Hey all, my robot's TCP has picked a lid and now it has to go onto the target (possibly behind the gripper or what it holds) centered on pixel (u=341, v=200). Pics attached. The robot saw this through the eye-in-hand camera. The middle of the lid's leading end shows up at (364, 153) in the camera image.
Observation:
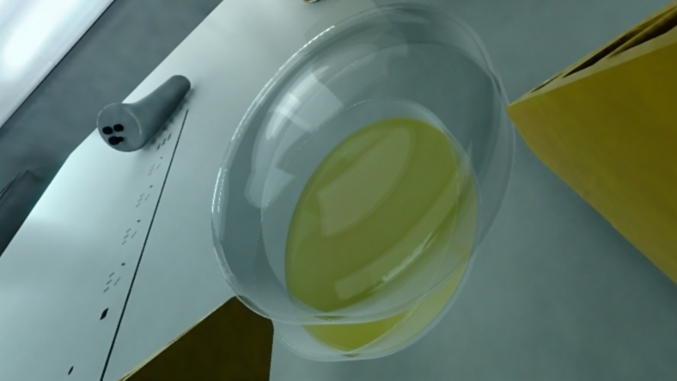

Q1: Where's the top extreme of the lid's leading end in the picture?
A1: (432, 42)
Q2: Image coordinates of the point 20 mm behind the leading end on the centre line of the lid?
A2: (328, 126)
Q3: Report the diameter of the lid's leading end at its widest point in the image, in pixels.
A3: 303 px
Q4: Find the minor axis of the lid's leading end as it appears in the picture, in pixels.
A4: 227 px
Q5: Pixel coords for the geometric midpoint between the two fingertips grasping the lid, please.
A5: (371, 227)
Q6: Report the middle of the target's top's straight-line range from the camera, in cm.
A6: 11.8 cm
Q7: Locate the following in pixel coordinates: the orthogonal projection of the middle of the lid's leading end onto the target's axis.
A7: (323, 192)
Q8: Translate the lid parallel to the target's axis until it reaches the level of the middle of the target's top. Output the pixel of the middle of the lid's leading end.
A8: (379, 164)
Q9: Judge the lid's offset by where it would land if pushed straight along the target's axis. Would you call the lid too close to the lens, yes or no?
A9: Yes
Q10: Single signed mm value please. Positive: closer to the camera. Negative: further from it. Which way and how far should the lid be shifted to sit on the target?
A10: -7.4
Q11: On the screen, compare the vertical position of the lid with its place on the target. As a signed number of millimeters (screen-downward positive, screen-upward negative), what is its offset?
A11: -19.3 mm
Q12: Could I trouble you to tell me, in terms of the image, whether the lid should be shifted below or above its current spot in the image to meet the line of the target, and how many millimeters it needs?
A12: Below, 19.3 mm
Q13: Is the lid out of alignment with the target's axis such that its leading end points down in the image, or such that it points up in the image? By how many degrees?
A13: 0°
